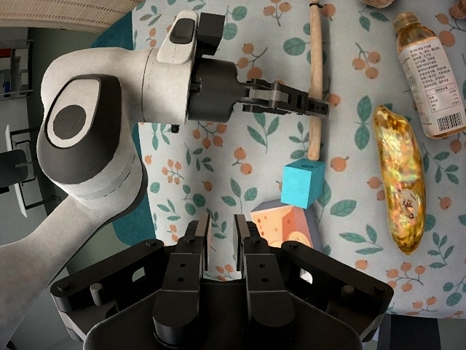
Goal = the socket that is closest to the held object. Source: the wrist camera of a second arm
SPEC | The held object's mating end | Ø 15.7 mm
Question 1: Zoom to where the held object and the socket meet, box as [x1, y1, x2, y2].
[260, 100, 360, 200]
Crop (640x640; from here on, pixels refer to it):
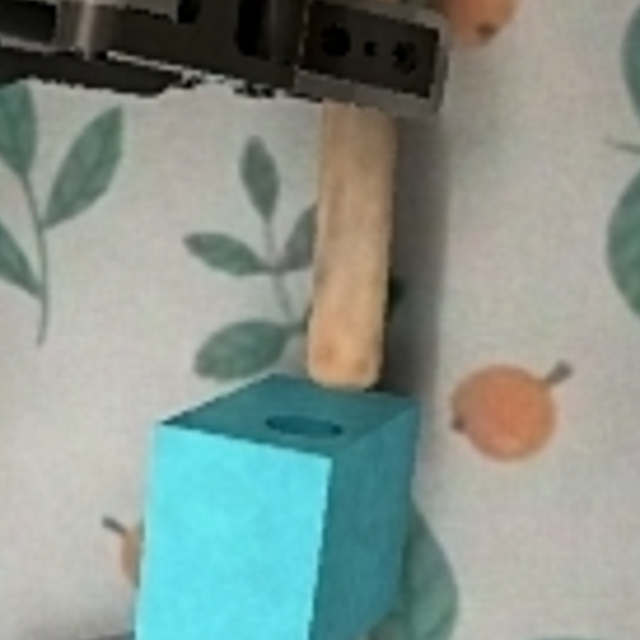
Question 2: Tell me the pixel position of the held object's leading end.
(341, 388)
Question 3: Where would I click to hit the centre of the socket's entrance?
(304, 426)
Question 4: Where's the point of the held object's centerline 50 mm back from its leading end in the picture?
(357, 154)
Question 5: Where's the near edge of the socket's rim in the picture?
(302, 436)
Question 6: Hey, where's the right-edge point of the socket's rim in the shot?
(344, 431)
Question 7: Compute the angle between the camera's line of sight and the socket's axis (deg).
77 degrees
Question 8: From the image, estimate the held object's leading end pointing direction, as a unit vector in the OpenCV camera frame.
[0.00, 0.96, 0.29]
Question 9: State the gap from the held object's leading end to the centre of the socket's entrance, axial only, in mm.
9.0 mm
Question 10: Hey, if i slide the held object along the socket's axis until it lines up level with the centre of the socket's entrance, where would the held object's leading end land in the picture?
(337, 429)
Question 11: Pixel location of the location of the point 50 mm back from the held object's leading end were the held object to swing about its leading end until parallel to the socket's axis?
(362, 154)
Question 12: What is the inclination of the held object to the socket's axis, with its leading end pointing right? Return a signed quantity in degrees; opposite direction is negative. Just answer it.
1
